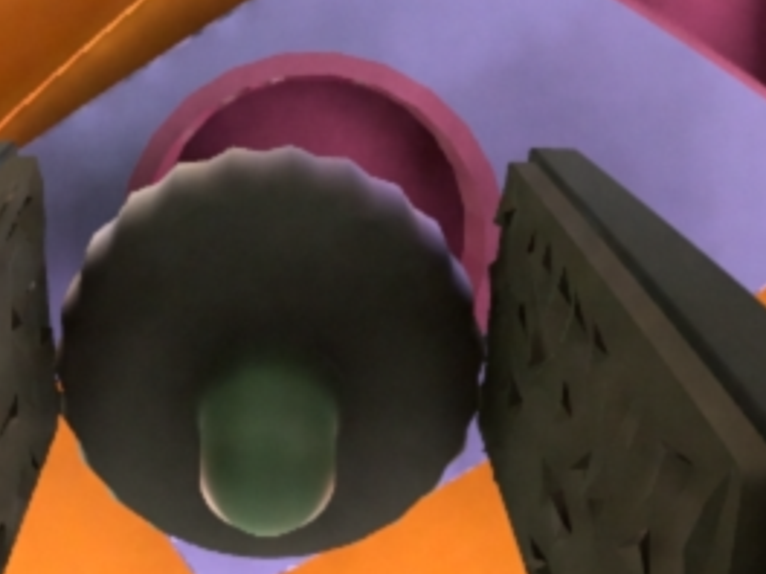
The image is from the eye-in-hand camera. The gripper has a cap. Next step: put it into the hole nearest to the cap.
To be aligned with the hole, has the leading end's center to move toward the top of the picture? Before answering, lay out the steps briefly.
Leading end at [270, 340], hole at [313, 249]
Gap along the axis ≈ 22.7 mm
Pushed straight in, it lands at [277, 290]
Its miss has a component of 41.6 px toward the bottom of the picture
Scale that way ≈ 8.97 px/mm
Offset = 41.6 / 8.97 = 4.6 mm
Answer: yes
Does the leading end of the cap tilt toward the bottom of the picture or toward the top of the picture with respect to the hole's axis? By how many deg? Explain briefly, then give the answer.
Leading end at [270, 340]
20 mm back along its center line: [267, 464]
If it were straight, that would be at [260, 412]
The difference has a component of 53.2 px toward the bottom of the picture
At about 13.57 px/mm, that's 53.2 / 13.57 = 3.9 mm
Its back end leans asin(3.9 / 20) = 11° that way, so its leading end points toward the top of the picture
Answer: up, 11°
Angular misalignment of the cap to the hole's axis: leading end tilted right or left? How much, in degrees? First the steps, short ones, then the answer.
Leading end at [270, 340]
20 mm back along its center line: [267, 464]
If it were straight, that would be at [260, 412]
The difference has a component of 7.0 px right
At about 14.48 px/mm, that's 7.0 / 14.48 = 0.5 mm
Its back end leans asin(0.5 / 20) = 1° that way, so its leading end points left
Answer: left, 1°
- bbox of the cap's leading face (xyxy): [68, 142, 472, 507]
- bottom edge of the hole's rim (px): [311, 415]
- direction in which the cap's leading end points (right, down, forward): [0.02, -0.39, 0.92]
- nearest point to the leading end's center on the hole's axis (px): [315, 289]
